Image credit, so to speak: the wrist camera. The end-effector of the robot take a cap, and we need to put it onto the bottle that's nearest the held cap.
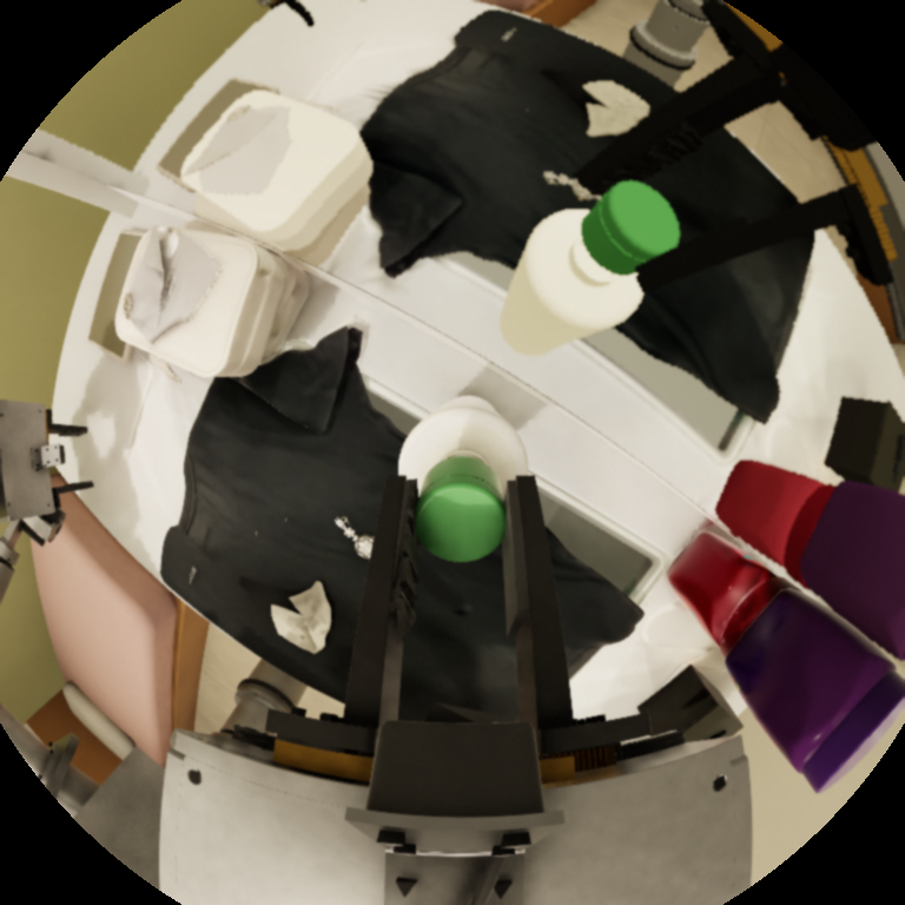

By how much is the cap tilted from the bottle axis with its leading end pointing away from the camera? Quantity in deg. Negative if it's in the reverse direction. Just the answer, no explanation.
-10
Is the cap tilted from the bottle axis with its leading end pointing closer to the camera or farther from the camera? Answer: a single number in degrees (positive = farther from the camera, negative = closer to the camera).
-10
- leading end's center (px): [461, 493]
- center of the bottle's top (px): [463, 481]
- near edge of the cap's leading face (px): [463, 455]
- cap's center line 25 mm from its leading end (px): [460, 526]
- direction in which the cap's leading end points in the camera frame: [0.03, -0.35, 0.93]
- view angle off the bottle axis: 15 degrees
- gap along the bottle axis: 18.8 mm
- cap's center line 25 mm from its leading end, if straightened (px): [459, 514]
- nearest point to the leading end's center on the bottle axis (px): [462, 493]
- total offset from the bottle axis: 0.5 mm
